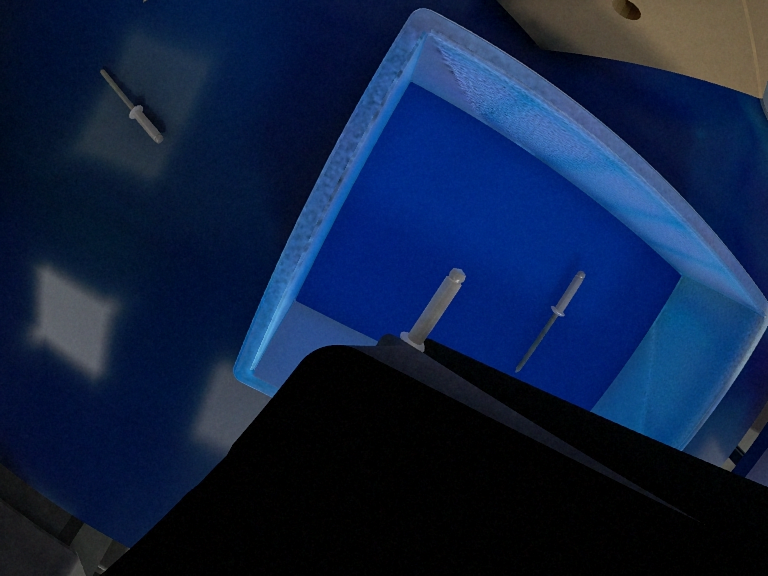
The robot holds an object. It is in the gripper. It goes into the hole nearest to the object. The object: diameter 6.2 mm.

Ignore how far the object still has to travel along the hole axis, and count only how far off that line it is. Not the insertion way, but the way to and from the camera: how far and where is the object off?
10.8 mm too close to the camera

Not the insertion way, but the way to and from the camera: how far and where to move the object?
10.8 mm farther from the camera

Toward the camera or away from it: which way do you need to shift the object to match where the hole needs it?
Away
